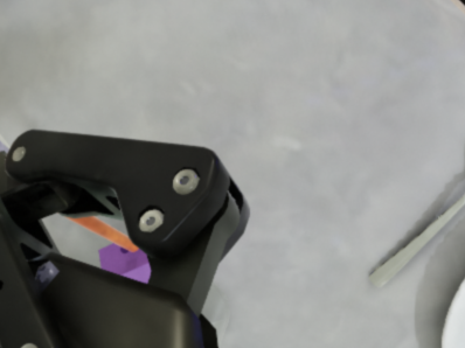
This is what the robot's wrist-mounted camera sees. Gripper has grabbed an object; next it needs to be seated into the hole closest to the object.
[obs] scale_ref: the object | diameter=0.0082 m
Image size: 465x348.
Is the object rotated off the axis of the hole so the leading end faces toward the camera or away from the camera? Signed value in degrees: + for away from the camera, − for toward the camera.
16
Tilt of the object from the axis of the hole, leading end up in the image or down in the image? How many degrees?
1 degree up
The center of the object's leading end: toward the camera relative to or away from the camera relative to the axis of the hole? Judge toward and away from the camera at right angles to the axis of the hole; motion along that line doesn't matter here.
Toward
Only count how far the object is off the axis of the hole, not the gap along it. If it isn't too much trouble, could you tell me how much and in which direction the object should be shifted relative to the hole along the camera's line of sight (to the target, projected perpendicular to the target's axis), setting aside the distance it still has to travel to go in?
14.6 mm away from the camera
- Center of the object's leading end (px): [133, 246]
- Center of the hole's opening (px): [125, 247]
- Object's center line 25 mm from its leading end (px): [120, 239]
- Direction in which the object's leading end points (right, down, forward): [0.39, 0.35, 0.85]
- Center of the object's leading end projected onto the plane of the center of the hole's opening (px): [141, 251]
